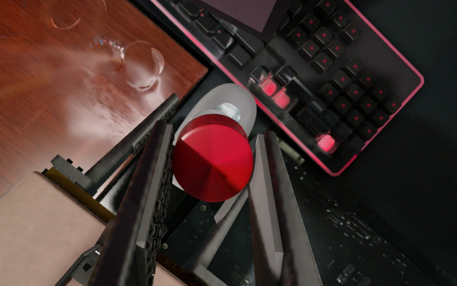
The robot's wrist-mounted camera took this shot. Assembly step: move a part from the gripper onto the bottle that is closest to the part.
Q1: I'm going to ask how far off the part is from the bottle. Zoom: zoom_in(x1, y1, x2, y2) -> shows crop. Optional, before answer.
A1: zoom_in(130, 50, 280, 200)
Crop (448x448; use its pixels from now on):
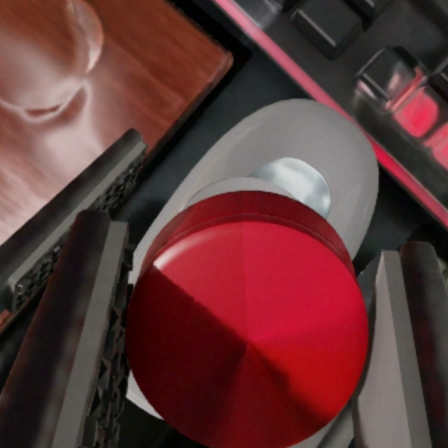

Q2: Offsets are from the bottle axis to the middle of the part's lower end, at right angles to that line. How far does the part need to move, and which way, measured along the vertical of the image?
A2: 7 mm toward the top

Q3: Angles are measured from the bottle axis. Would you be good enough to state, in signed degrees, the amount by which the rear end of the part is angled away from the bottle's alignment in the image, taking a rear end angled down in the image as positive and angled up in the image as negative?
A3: +16°

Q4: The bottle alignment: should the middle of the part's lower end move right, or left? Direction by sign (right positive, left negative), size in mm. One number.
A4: 0

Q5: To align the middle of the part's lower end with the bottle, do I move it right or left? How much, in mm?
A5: 0 mm

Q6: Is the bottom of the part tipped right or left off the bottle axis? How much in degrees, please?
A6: Right, 1°

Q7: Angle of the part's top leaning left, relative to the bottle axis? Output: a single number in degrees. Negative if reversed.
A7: 1
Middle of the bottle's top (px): (244, 251)
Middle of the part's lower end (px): (248, 298)
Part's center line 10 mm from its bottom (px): (248, 321)
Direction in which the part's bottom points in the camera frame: [-0.05, -0.27, 0.96]
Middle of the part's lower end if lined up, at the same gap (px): (245, 245)
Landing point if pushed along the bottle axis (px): (246, 296)
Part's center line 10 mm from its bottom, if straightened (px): (249, 300)
